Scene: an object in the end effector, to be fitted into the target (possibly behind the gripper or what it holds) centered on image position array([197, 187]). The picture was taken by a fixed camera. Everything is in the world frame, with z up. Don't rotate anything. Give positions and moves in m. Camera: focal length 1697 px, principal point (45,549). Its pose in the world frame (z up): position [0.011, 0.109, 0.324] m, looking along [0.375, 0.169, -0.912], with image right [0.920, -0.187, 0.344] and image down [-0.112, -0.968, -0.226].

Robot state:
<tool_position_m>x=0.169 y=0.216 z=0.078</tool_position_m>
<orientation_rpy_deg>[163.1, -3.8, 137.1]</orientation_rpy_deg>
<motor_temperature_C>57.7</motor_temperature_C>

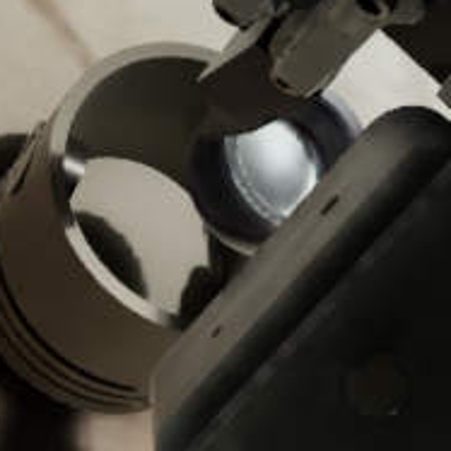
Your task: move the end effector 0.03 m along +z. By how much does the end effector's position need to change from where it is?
x=0.000 y=0.000 z=0.030
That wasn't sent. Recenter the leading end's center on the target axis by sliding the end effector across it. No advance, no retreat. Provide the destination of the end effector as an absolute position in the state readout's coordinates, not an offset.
x=0.167 y=0.223 z=0.078
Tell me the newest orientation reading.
[163.1, -3.8, 137.1]
